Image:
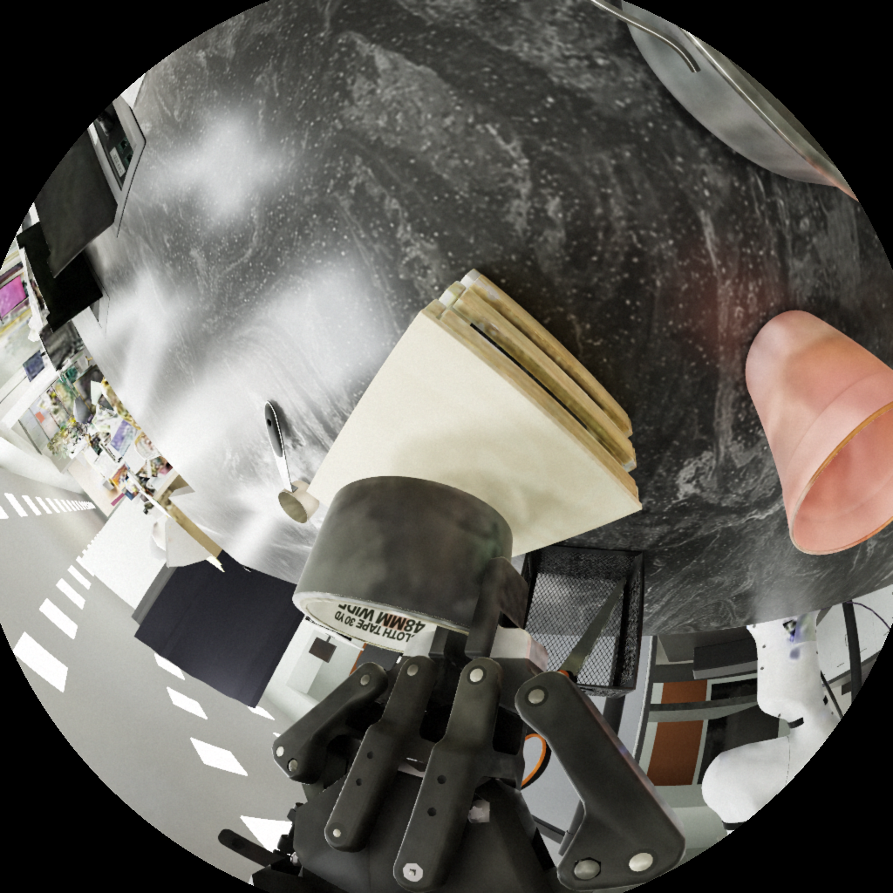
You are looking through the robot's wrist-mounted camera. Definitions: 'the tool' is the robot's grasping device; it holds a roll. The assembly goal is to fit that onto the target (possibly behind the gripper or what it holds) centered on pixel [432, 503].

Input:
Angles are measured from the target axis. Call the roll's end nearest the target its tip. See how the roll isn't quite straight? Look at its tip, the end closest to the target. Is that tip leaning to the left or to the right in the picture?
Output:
Left

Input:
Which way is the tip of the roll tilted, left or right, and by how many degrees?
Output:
Left, 8.9 degrees

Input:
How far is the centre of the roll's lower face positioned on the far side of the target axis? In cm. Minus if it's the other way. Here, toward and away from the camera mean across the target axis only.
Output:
+0.48

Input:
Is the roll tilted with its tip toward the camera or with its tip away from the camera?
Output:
It's tilted 2.9° with its tip away from the camera.

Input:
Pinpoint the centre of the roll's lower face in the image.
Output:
(419, 535)

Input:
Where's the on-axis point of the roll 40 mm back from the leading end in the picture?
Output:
(399, 615)

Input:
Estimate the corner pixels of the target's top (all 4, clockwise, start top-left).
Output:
(420, 307), (643, 509), (438, 578), (305, 491)

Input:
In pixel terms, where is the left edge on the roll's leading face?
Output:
(330, 506)

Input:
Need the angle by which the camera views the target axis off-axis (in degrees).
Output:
57.8 degrees

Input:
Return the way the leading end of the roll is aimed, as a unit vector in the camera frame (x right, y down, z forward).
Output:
[0.16, -0.69, 0.70]

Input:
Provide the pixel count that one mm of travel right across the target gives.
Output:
2.1

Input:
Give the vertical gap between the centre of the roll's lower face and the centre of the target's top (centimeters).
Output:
1.67 cm

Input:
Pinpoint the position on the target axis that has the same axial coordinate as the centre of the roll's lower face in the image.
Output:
(420, 531)

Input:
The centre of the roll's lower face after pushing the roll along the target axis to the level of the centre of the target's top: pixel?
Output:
(431, 508)

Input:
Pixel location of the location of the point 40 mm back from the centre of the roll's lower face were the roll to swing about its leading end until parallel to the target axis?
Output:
(384, 611)
